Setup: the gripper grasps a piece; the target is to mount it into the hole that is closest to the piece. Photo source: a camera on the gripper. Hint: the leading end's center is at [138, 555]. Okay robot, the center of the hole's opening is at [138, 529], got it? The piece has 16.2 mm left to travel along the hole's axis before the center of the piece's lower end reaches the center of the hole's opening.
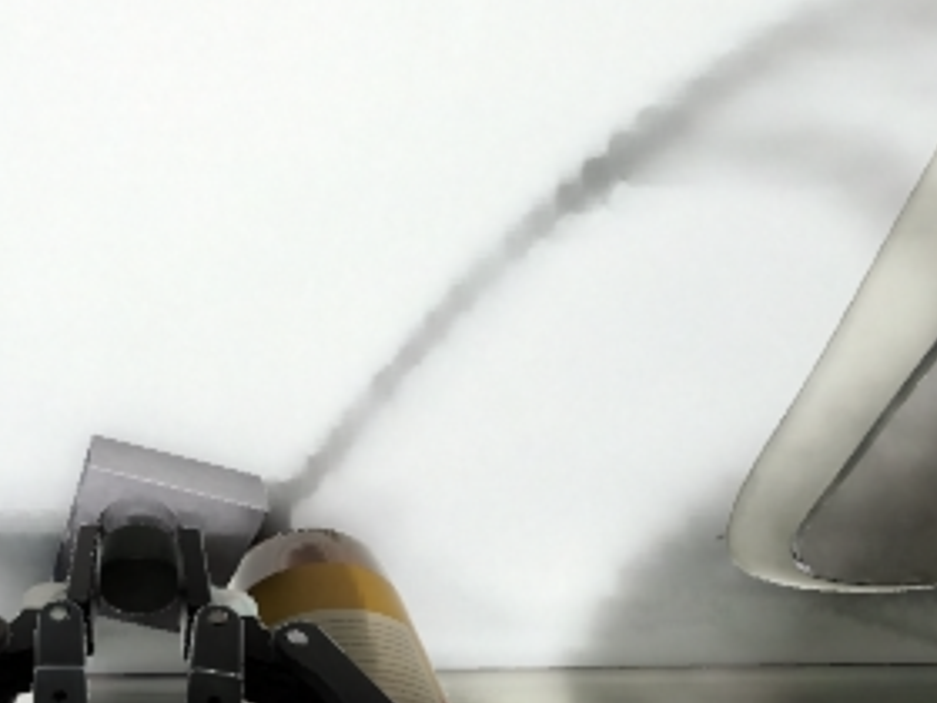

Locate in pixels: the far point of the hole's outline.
[137, 560]

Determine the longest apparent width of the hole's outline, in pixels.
83 px

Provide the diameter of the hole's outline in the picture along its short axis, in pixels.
63 px

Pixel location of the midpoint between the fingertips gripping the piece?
[139, 548]

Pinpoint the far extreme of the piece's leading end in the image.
[137, 585]

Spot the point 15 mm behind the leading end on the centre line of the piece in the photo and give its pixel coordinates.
[138, 588]

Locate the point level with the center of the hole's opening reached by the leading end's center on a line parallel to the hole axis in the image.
[139, 525]

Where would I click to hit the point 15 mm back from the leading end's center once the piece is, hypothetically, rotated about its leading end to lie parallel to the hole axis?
[138, 587]

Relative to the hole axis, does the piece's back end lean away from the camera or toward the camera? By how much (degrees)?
Away, 2 degrees
